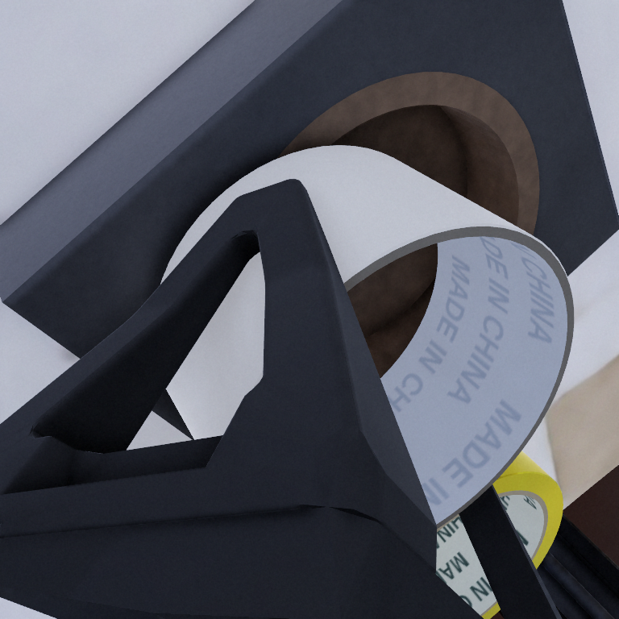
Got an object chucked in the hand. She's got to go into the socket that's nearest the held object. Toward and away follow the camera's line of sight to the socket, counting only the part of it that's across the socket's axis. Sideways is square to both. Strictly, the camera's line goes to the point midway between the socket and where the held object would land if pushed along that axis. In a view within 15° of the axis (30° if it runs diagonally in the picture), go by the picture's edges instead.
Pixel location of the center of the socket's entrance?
(396, 263)
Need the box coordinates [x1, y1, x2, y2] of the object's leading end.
[152, 145, 444, 437]
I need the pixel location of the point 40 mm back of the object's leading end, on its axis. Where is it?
(405, 399)
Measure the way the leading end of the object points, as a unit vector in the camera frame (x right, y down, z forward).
[-0.47, -0.48, 0.74]
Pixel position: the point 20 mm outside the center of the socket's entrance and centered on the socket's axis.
(443, 299)
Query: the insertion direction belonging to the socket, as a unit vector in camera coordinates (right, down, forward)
[-0.47, -0.49, 0.73]
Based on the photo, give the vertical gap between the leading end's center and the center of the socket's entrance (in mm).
3.0 mm
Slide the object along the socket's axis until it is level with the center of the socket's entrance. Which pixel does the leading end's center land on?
(306, 299)
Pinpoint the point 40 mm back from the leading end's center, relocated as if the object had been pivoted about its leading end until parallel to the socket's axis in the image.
(405, 401)
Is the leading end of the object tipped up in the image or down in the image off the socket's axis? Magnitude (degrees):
0°
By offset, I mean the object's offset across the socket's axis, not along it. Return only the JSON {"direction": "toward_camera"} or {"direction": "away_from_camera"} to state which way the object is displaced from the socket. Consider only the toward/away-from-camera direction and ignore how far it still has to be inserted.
{"direction": "toward_camera"}
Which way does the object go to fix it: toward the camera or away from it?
Away from the camera, 15.2 mm.
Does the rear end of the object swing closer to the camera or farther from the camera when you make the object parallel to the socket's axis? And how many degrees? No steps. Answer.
Farther, 1°
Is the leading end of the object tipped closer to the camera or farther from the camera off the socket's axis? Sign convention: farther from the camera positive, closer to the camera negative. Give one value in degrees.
1
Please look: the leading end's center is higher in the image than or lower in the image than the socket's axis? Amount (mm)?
Lower, 22.2 mm
